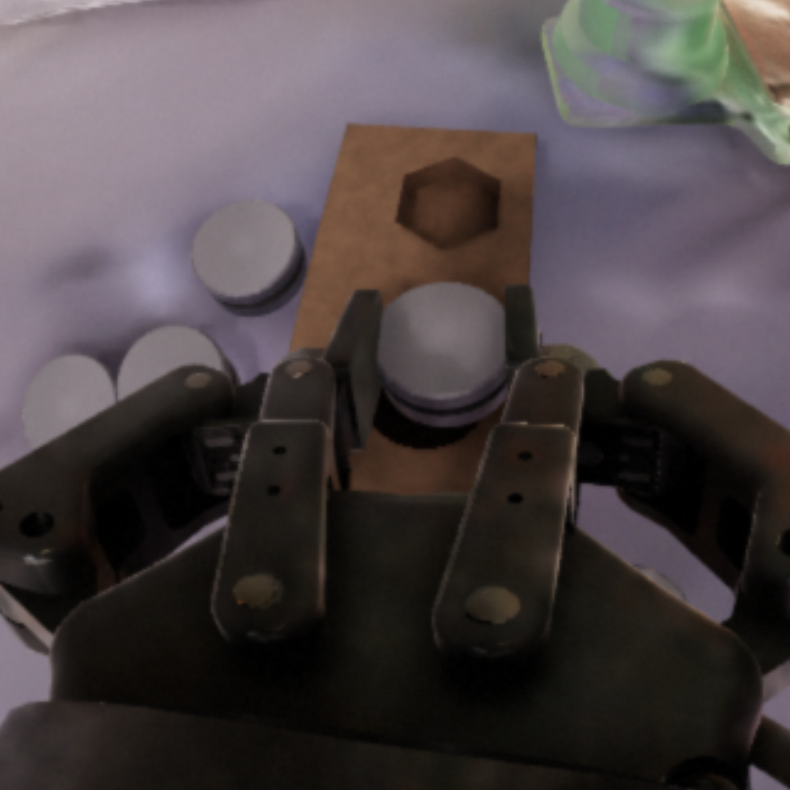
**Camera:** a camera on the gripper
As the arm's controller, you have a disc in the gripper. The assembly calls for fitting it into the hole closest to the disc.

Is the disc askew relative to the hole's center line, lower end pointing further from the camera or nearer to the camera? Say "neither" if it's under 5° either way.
Nearer
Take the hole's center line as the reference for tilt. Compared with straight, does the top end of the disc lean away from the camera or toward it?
away
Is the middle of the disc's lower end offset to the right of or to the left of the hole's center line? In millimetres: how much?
7 mm right
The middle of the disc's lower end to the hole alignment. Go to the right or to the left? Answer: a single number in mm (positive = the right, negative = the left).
-7
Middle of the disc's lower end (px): (448, 371)
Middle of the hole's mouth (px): (424, 384)
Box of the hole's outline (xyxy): [357, 323, 493, 448]
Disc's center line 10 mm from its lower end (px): (444, 349)
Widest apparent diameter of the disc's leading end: 133 px
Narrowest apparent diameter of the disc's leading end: 109 px
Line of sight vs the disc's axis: 32.8°
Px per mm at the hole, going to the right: 3.9
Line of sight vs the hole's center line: 20.8°
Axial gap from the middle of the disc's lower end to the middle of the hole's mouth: 4 mm
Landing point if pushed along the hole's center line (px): (449, 376)
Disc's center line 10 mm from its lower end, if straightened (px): (445, 356)
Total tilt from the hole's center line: 11.5°
